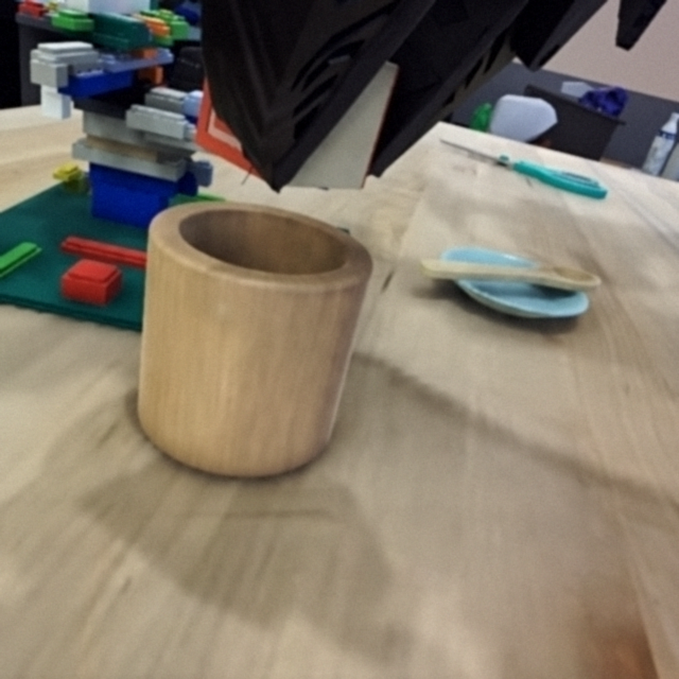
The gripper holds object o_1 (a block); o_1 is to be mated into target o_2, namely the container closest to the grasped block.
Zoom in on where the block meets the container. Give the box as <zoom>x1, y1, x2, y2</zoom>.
<zoom>110, 60, 410, 360</zoom>
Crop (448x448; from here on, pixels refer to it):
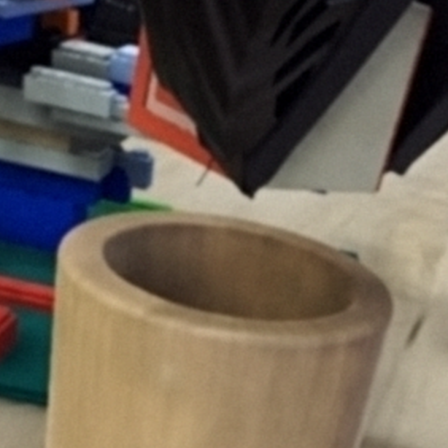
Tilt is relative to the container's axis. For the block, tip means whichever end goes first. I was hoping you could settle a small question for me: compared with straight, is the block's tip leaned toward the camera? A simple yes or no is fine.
Yes
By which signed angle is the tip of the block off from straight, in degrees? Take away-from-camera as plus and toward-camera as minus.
-1.6°
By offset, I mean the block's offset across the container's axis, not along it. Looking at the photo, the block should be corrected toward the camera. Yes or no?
No
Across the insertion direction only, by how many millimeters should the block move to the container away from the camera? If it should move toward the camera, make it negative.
+3.8 mm
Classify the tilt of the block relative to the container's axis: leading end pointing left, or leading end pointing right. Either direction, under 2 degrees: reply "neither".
left
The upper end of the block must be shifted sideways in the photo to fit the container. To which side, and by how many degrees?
Left, 4.1°
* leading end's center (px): (255, 159)
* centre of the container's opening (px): (233, 265)
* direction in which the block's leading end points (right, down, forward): [-0.28, 0.86, 0.43]
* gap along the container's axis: 19.6 mm
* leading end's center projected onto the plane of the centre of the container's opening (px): (236, 273)
